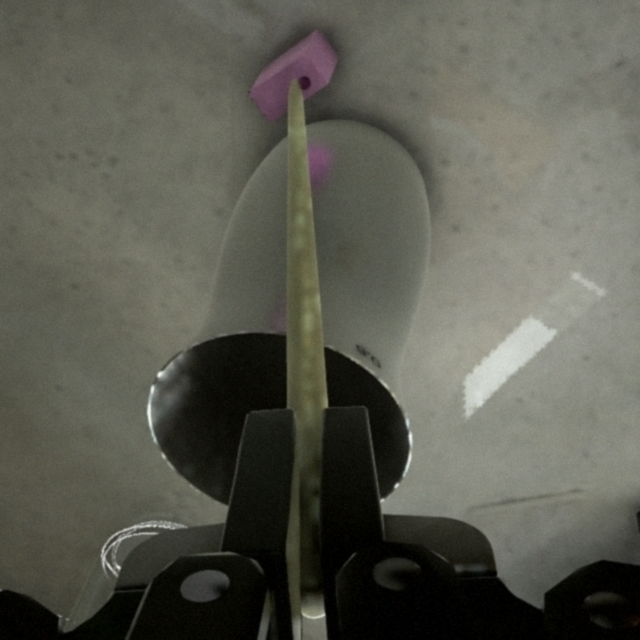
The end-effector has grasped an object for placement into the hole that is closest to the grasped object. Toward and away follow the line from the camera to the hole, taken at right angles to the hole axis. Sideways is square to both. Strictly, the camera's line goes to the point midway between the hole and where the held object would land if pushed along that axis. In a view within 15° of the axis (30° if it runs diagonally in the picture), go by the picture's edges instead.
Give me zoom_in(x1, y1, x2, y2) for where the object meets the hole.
zoom_in(240, 40, 340, 140)
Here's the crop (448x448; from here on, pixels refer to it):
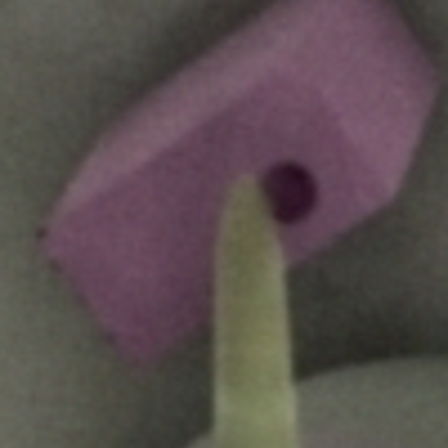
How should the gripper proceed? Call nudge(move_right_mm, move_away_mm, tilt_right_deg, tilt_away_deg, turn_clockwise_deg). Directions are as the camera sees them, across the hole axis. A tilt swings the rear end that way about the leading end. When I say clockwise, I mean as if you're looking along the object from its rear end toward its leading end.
nudge(3.3, 1.0, -9, 6, 0)
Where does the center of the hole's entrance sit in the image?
(287, 193)
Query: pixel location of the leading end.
(246, 188)
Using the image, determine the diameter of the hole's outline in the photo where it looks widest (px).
62 px
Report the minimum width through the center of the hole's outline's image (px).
58 px
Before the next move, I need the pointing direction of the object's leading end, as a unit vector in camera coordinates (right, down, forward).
[-0.04, -0.57, 0.82]
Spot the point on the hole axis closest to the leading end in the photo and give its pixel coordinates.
(275, 217)
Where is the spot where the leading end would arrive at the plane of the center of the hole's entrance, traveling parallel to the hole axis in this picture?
(258, 165)
